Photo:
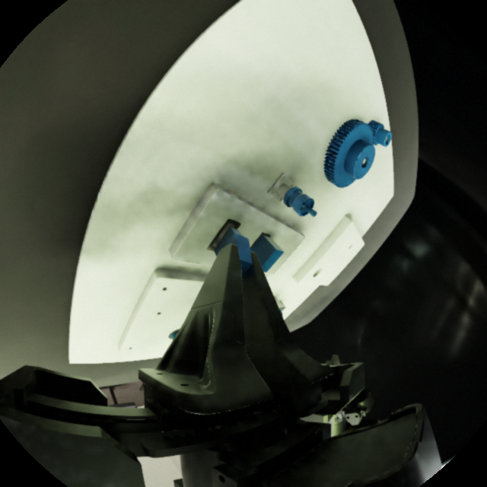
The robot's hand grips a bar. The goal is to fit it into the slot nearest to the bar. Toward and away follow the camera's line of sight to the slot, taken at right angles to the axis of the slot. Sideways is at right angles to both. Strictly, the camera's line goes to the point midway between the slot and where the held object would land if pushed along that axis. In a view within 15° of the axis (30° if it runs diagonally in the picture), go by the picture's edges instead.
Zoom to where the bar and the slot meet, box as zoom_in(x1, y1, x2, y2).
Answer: zoom_in(170, 190, 270, 290)
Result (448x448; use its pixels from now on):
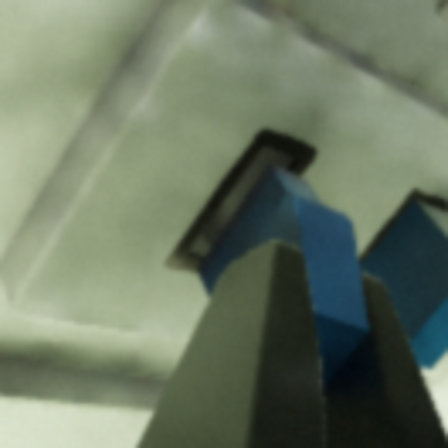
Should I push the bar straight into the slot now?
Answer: No. Swing the bar's back end 6° right and 12° away from the camera, pivoting on its leading end. Roll it 2° clockwise, as seen from its back end. Then guide it straight in.
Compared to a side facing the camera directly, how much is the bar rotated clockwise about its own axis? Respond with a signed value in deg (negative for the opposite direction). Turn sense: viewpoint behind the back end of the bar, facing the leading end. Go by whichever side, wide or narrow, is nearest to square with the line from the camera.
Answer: -34
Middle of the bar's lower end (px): (250, 224)
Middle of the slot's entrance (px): (242, 207)
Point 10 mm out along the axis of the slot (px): (276, 253)
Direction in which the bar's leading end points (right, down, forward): [-0.36, -0.57, 0.74]
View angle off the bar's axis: 39°
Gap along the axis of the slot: 3.8 mm
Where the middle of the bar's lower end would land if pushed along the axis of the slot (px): (238, 207)
